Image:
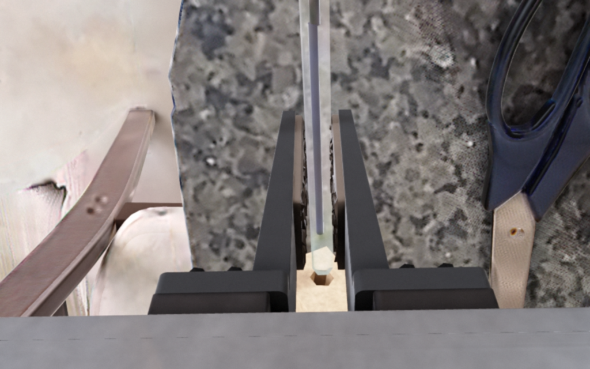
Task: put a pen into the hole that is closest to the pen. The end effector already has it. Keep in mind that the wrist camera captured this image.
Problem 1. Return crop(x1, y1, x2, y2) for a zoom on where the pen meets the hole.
crop(290, 190, 390, 290)
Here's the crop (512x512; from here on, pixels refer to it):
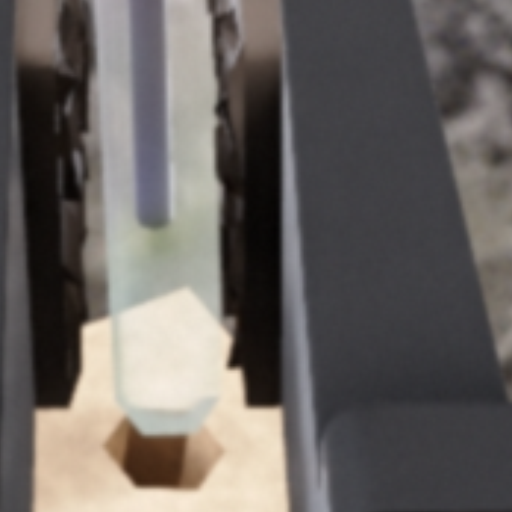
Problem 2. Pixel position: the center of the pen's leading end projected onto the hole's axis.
(169, 414)
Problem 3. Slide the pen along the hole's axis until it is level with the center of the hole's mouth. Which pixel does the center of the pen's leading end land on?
(162, 433)
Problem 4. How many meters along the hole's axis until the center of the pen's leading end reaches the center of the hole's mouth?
0.0037 m
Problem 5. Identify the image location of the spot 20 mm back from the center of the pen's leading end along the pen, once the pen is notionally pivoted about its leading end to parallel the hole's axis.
(196, 204)
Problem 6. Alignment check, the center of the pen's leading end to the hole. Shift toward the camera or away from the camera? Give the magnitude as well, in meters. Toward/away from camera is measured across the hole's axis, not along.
toward, 0.0015 m
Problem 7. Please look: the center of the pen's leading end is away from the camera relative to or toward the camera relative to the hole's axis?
away
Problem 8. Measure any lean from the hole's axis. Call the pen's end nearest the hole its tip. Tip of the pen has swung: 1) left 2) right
2
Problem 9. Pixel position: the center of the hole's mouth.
(164, 448)
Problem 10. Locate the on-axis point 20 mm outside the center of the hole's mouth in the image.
(192, 257)
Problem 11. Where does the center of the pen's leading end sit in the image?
(167, 399)
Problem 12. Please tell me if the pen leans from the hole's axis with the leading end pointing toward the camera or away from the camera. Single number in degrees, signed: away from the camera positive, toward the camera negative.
5
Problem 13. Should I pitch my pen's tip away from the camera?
No.
